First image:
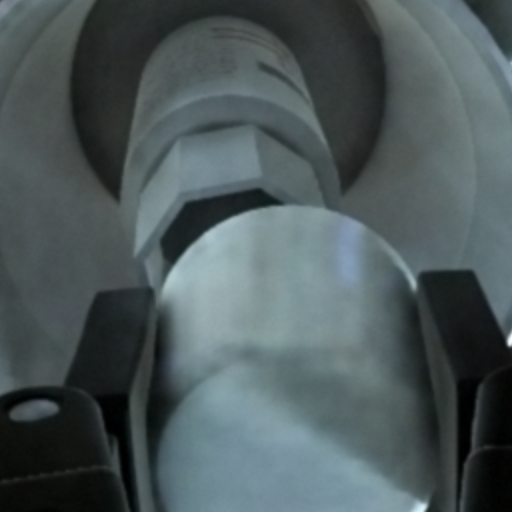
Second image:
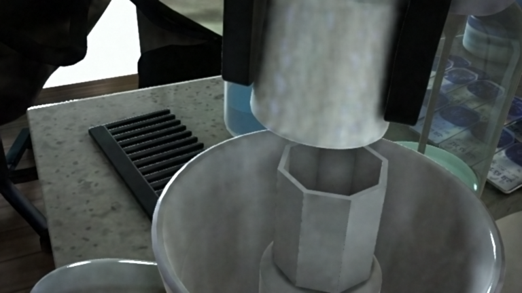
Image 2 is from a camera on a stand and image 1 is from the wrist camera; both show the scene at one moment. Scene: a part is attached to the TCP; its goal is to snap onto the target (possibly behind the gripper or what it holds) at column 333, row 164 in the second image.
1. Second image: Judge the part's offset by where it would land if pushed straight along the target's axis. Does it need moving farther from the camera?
No.
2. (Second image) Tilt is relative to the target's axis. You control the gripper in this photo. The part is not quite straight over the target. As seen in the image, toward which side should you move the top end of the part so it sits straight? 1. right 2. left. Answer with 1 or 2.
2
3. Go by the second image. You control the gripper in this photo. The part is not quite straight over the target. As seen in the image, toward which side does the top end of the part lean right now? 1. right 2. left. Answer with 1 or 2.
1
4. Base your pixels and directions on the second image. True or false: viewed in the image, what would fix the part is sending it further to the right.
True
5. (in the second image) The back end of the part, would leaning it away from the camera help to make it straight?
No
